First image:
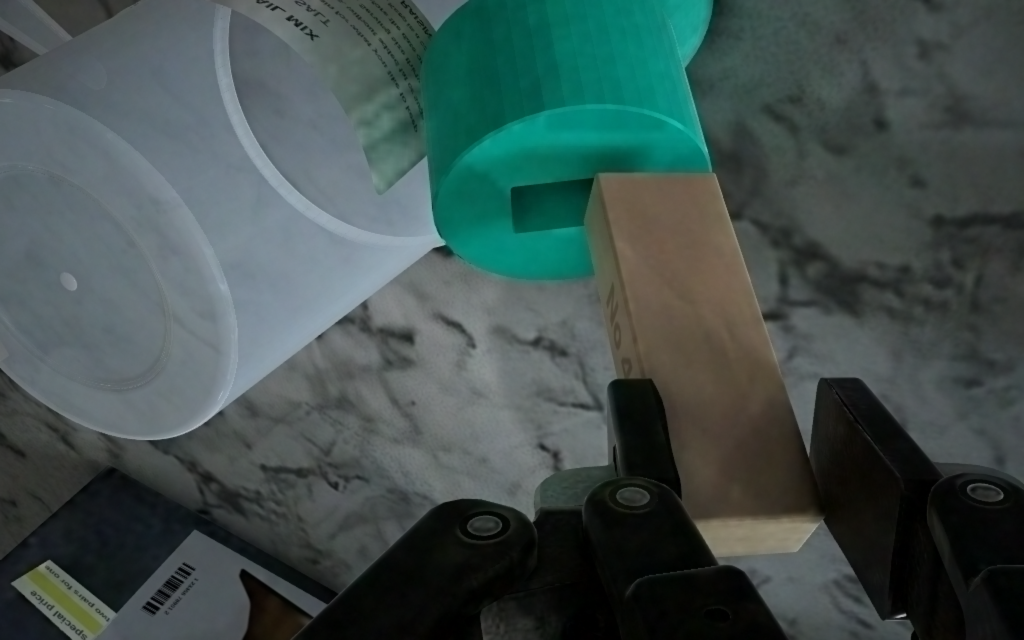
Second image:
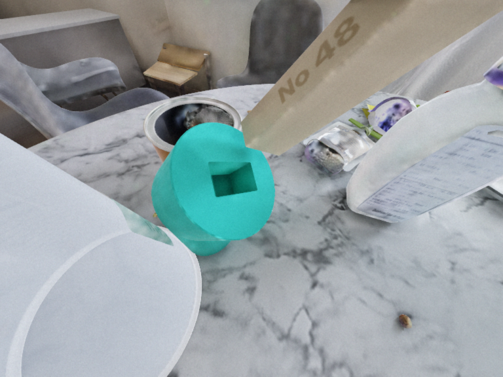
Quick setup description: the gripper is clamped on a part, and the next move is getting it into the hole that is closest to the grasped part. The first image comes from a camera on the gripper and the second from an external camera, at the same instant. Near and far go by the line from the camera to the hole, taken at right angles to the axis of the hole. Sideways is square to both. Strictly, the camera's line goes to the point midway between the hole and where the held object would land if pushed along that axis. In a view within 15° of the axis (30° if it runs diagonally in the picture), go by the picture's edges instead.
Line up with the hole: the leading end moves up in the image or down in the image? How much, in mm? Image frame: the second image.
9.8 mm down
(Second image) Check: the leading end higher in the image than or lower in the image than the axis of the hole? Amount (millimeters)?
9.8 mm higher
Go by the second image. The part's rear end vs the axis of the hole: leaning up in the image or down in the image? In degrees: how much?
5° up
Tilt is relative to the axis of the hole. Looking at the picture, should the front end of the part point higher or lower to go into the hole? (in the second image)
higher
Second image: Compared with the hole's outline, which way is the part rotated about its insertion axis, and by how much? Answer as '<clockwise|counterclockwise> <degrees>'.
clockwise 9
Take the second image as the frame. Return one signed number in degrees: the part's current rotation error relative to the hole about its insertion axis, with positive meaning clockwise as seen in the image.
9
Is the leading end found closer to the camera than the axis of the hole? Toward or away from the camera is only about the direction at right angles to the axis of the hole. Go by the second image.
no
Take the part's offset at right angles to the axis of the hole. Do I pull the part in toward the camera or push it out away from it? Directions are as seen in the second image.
Pull it in toward the camera, 18.7 mm.
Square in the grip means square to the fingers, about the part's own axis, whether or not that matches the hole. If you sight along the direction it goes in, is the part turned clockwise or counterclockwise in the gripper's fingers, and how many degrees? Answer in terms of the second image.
Clockwise, 7 degrees
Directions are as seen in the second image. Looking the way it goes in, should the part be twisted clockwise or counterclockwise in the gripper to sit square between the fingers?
It should be twisted counterclockwise in the gripper.
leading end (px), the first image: (647, 196)
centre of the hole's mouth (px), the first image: (573, 204)
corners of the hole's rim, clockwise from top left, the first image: (510, 187), (637, 172), (631, 220), (512, 233)
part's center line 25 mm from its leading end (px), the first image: (673, 292)
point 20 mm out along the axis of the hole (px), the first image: (586, 278)
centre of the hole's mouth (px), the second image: (235, 177)
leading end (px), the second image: (260, 140)
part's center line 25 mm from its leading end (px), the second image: (299, 108)
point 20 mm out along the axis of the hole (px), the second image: (261, 164)
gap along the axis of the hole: 12.2 mm
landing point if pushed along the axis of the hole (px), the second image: (246, 150)
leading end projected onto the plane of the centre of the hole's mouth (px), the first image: (637, 150)
